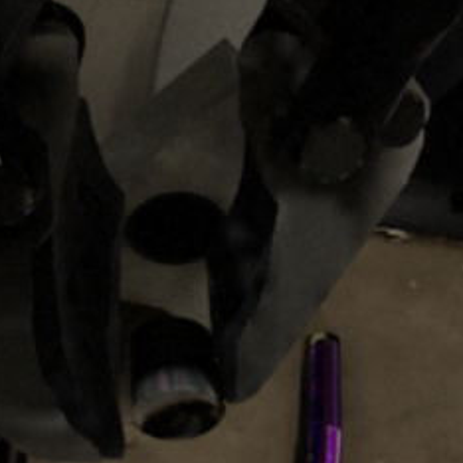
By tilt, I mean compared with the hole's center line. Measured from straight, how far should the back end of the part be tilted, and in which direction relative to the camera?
4°, away from the camera

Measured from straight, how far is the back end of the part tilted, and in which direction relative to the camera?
4°, toward the camera

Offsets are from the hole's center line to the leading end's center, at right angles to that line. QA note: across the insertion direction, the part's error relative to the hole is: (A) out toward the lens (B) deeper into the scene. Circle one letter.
A

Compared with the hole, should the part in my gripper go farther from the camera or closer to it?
It should go farther from the camera.

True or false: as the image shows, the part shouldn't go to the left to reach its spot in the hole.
True
